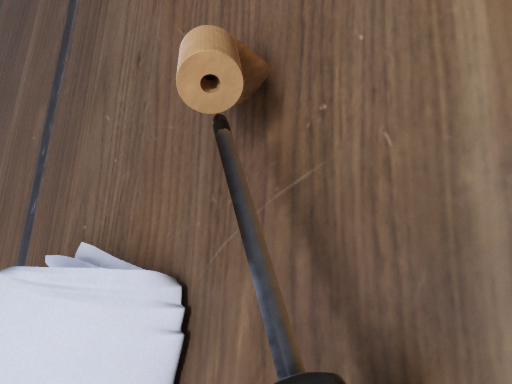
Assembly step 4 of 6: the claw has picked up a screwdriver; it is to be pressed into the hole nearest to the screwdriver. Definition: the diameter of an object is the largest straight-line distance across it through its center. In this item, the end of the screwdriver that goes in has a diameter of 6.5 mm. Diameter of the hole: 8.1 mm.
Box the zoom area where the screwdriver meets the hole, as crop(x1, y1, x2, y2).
crop(140, 70, 250, 180)
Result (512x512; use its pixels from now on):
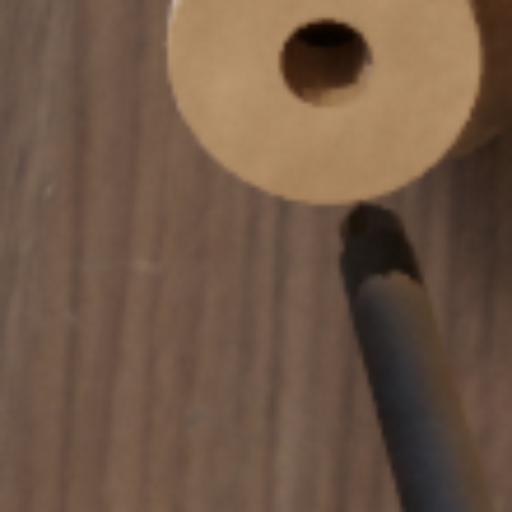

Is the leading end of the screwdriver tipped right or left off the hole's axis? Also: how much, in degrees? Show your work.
Leading end at (363, 213)
30 mm back along its center line: (427, 437)
If it were straight, that would be at (376, 402)
The difference has a component of 49.9 px right
At about 13.25 px/mm, that's 49.9 / 13.25 = 3.8 mm
Its tail end leans asin(3.8 / 30) = 7° that way, so its leading end points left
Final answer: 7° left

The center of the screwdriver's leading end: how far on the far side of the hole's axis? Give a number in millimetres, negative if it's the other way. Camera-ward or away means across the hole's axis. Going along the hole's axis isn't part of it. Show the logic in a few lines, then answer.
Leading end at (363, 213), hole at (326, 64)
Gap along the axis ≈ 10.0 mm
Pushed straight in, it lands at (360, 161)
Its miss has a component of 98.2 px to the far side
Scale that way ≈ 10.42 px/mm
Offset = 98.2 / 10.42 = 9.4 mm
Final answer: +9.4

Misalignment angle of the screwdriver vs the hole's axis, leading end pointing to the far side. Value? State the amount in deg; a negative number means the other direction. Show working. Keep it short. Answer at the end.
If it were straight, the screwdriver would be seen about 28° from end-on
It's seen about 36° from end-on
Its tail end leans 36 - 28 = 8° to the far side, so its leading end points to the near side
Final answer: -8

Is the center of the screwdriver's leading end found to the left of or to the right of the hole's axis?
Right

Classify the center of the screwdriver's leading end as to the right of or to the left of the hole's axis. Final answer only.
Right
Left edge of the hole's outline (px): (280, 65)
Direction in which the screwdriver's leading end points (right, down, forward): [-0.22, -0.70, 0.68]
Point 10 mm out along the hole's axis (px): (328, 113)
